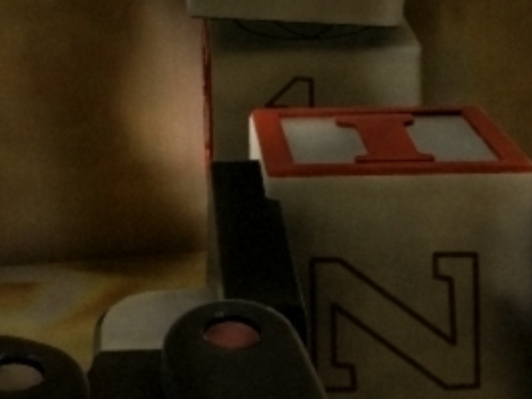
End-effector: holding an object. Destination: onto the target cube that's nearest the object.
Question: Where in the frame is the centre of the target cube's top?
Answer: (316, 149)
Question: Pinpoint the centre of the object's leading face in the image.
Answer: (365, 223)
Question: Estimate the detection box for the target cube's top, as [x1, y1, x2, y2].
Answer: [206, 45, 425, 249]
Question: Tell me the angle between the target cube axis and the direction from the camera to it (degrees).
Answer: 23
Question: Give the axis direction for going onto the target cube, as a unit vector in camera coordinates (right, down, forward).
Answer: [-0.02, -0.25, 0.97]
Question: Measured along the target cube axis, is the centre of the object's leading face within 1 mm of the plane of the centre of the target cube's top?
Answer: No
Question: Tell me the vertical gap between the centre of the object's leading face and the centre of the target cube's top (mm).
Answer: 23.2
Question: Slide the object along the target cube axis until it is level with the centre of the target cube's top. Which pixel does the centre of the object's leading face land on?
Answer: (344, 153)
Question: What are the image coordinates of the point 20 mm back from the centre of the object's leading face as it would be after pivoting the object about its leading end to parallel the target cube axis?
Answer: (388, 299)
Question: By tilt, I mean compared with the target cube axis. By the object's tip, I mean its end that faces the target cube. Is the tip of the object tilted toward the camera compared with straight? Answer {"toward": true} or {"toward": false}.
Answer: {"toward": false}
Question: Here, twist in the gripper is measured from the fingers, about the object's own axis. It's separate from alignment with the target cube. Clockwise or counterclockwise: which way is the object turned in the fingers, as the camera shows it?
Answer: counterclockwise
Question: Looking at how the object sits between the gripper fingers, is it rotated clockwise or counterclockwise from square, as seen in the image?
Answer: Counterclockwise
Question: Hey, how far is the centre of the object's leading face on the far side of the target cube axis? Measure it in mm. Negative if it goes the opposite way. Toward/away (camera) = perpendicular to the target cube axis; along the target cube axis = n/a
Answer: 1.6
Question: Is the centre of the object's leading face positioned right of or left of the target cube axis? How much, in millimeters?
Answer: 3.7 mm right
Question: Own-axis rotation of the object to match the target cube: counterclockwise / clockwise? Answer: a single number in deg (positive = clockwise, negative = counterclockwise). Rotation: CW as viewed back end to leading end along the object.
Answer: -1
